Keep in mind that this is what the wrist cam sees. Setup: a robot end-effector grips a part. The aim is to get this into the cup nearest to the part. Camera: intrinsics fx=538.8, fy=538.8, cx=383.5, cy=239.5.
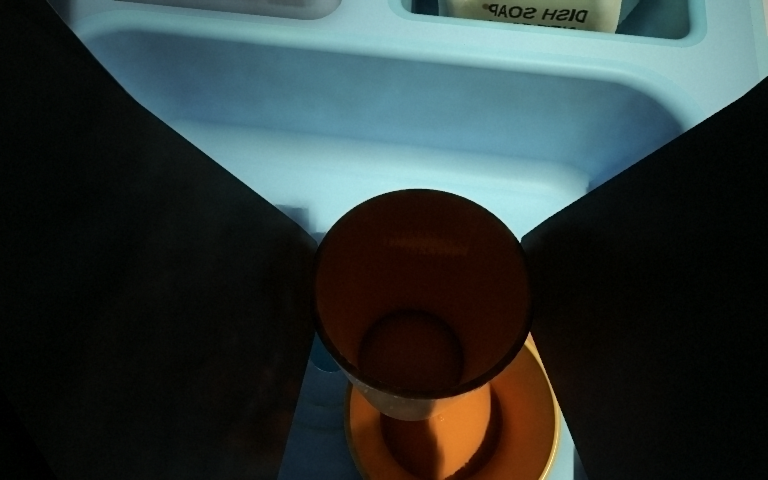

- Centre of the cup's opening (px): (451, 409)
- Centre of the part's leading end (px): (410, 362)
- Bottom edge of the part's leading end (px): (411, 421)
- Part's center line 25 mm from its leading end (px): (414, 332)
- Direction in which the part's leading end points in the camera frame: [0.00, 0.47, 0.88]
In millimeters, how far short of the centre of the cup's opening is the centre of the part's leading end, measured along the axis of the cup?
Hard to tell when looking along the axis: roughly 0 to 15 mm. A side view would settle it.
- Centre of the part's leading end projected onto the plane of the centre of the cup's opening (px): (409, 365)
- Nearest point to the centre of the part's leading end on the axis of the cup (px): (453, 408)
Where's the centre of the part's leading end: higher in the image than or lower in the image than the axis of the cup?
Higher
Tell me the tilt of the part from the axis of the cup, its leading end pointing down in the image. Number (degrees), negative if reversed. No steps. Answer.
8
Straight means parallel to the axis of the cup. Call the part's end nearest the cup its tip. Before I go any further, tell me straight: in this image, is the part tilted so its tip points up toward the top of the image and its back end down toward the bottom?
No
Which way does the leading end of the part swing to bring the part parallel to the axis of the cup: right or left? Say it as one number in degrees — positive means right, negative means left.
1
